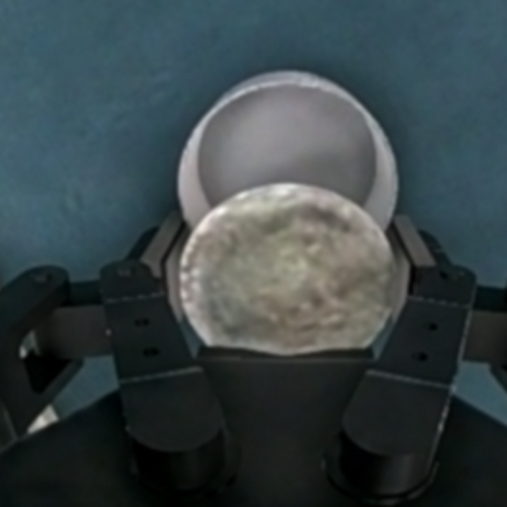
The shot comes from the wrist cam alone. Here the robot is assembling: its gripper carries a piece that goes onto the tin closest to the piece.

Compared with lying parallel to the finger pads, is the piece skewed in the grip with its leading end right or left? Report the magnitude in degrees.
Unclear from this view: probably between 18° left and 17° right. A closer look or another angle would help.

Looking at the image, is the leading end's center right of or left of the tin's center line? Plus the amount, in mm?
left, 1 mm

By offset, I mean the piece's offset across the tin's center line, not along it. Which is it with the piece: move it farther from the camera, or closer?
Move it closer to the camera, 26 mm.

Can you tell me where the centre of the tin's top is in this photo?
[287, 191]

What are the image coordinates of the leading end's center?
[287, 286]

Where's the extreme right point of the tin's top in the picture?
[398, 187]

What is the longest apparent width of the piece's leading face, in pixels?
214 px

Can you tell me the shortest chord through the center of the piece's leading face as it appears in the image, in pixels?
185 px

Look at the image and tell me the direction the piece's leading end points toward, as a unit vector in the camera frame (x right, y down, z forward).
[0.02, -0.20, 0.98]

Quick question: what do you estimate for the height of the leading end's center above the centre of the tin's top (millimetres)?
3 mm

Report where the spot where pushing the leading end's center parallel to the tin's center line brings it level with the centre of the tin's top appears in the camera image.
[287, 280]
